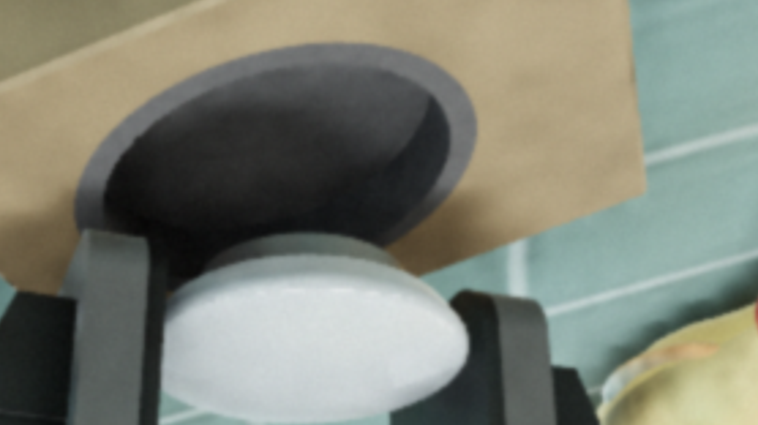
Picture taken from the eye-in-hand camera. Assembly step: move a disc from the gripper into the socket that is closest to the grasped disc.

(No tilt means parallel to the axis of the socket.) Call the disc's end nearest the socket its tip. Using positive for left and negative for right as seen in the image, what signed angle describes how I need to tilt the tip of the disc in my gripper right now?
13°
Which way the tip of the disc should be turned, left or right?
It should be turned to the left.
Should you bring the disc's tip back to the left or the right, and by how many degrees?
The left, 13°
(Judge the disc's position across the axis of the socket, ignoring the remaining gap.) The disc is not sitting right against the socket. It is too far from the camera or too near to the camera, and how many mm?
Too far from the camera, by 5.8 mm.
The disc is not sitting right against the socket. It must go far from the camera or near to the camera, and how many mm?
Near to the camera, by 5.8 mm.
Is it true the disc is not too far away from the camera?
No
